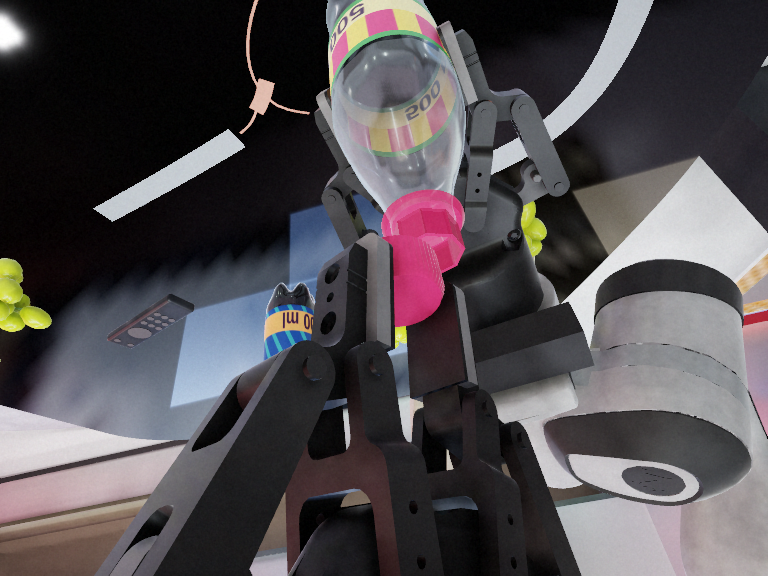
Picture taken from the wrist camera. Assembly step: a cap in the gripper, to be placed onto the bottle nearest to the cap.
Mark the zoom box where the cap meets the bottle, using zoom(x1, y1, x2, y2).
zoom(250, 160, 480, 390)
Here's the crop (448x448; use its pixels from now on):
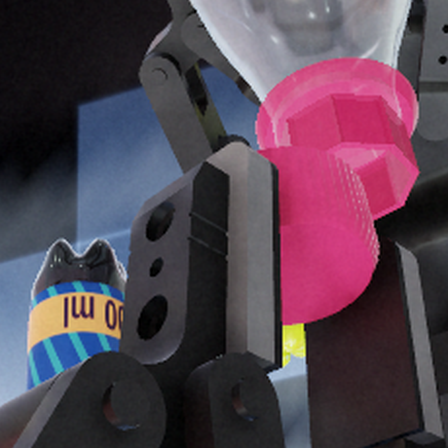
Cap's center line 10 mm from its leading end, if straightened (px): x=288, y=253
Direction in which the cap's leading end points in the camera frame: [-0.11, -0.76, 0.64]
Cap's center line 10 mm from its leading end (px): x=288, y=251
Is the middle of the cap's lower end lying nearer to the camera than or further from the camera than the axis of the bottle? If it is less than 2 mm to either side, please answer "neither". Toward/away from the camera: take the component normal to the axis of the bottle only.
Nearer
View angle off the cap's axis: 47°
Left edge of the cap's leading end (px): x=198, y=226
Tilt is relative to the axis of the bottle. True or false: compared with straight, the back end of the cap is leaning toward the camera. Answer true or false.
true
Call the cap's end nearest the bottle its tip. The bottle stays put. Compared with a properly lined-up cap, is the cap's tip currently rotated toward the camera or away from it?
The tip is rotated 4° away from the camera.
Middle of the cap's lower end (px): x=280, y=208
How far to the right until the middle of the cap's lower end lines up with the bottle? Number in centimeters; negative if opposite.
1.34
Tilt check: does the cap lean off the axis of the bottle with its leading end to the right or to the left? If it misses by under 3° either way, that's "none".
none
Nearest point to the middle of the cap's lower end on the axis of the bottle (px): x=356, y=205
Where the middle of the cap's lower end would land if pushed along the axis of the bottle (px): x=277, y=191
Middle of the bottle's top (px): x=352, y=188
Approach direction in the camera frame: [-0.12, -0.80, 0.58]
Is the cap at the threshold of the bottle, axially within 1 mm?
No
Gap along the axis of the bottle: 0.42 cm
